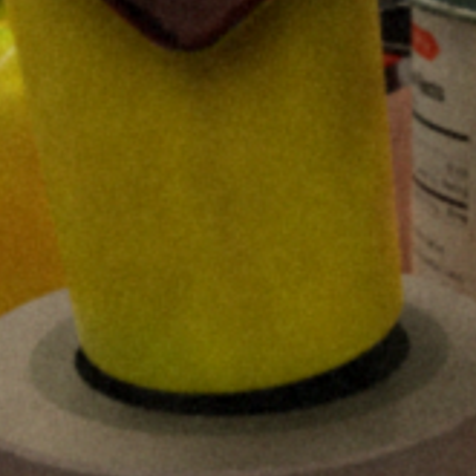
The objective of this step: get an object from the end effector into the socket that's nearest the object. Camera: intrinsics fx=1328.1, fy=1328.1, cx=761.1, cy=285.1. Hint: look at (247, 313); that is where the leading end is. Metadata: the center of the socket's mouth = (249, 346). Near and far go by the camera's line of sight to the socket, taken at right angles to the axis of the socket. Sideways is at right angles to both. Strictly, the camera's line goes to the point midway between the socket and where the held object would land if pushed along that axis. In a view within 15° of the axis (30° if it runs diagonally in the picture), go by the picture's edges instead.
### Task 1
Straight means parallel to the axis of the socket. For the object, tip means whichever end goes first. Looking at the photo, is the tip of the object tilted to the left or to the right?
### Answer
To the right.
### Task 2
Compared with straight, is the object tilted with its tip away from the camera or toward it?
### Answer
It's tilted with its tip away from the camera.
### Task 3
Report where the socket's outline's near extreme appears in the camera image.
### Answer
(252, 415)
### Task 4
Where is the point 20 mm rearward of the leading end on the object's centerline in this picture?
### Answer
(217, 119)
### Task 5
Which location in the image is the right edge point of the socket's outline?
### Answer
(409, 338)
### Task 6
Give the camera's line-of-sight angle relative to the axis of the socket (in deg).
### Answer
67°
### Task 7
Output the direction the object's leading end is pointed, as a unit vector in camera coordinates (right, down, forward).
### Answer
[-0.05, 0.88, 0.47]
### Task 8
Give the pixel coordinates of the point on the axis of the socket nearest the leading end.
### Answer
(247, 312)
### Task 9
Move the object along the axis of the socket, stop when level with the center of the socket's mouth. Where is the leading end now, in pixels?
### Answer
(248, 347)
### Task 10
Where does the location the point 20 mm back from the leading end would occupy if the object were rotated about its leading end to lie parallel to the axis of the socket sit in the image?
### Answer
(238, 111)
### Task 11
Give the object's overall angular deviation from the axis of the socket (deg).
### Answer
8°
